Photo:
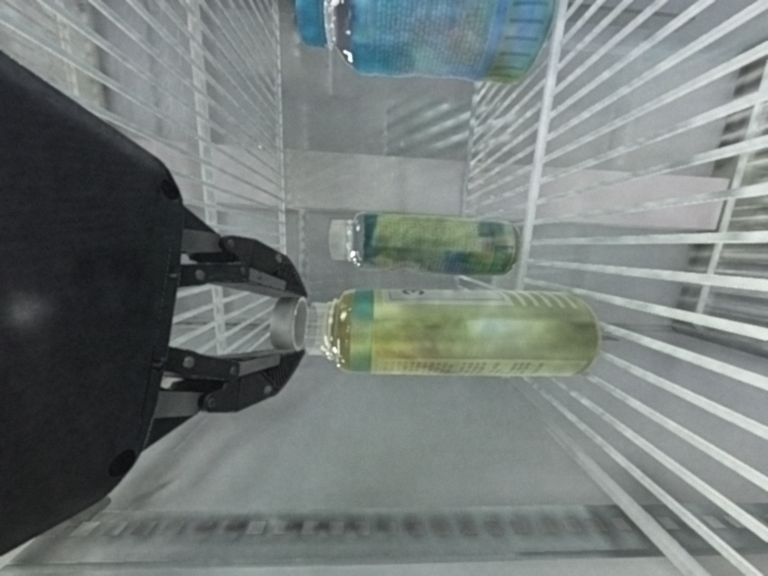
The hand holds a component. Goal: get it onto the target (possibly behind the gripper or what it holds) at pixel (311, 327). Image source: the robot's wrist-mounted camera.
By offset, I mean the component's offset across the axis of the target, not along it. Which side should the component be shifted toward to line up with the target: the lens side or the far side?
the lens side
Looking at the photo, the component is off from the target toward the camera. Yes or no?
No
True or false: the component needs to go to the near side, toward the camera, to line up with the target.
True
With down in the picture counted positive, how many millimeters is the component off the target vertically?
-2.9 mm
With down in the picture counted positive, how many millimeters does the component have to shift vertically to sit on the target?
2.9 mm
